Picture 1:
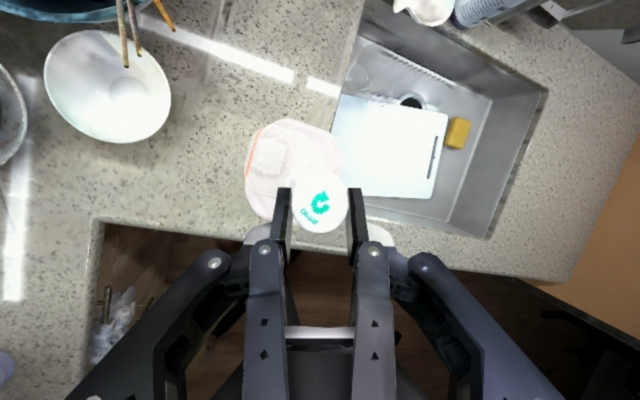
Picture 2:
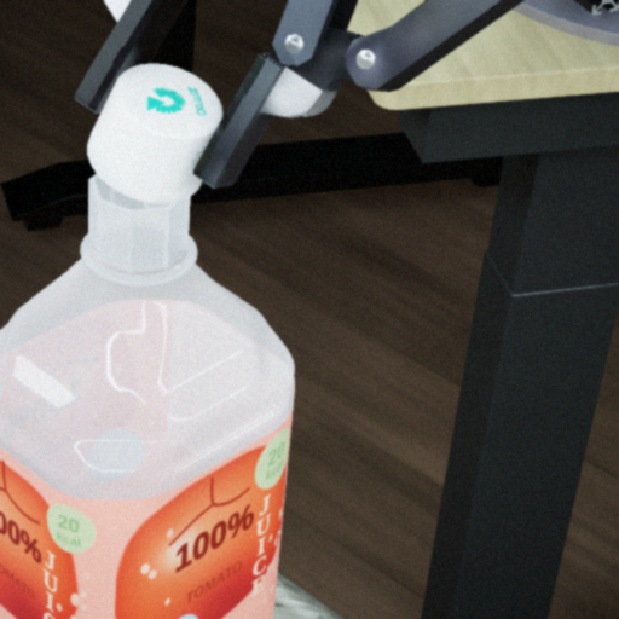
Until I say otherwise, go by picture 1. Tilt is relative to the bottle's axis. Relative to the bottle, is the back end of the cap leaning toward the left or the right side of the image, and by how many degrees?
Toward the left side, 16.6 degrees
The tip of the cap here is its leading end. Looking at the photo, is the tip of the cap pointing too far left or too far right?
It's pointing too far right.
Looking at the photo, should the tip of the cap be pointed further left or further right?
It should be pointed further left.
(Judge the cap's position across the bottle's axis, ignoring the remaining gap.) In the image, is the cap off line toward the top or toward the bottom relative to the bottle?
Toward the bottom
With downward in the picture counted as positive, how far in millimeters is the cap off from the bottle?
+2.6 mm
